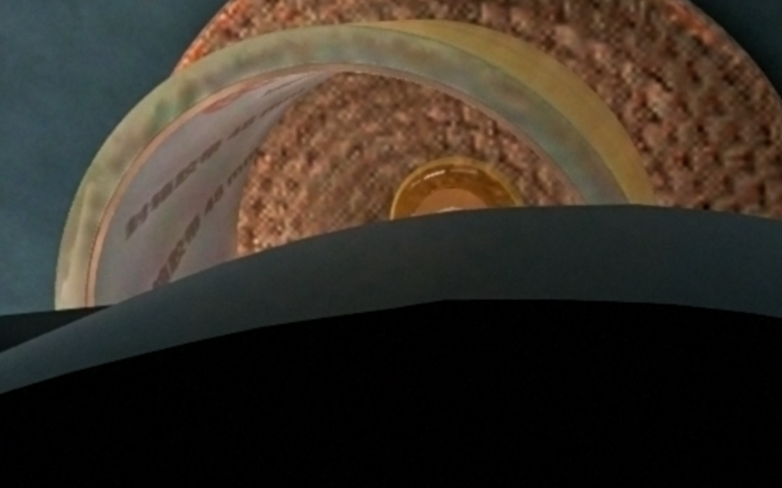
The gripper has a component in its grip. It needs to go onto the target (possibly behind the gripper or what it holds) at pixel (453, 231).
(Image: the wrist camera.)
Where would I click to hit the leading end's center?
(428, 254)
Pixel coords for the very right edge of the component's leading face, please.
(662, 263)
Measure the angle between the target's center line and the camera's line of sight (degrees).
21.8°
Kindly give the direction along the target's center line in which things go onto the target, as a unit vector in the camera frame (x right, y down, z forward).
[0.21, -0.23, 0.95]
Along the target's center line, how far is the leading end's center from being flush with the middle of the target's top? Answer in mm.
17.1 mm
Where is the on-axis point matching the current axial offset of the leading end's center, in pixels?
(429, 254)
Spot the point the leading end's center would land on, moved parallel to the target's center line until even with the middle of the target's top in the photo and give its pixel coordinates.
(452, 231)
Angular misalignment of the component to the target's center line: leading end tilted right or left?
Left
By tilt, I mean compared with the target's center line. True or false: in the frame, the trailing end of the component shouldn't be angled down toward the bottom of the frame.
False
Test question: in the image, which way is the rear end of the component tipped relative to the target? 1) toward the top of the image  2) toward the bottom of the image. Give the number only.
1
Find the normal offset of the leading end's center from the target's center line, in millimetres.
0.2 mm
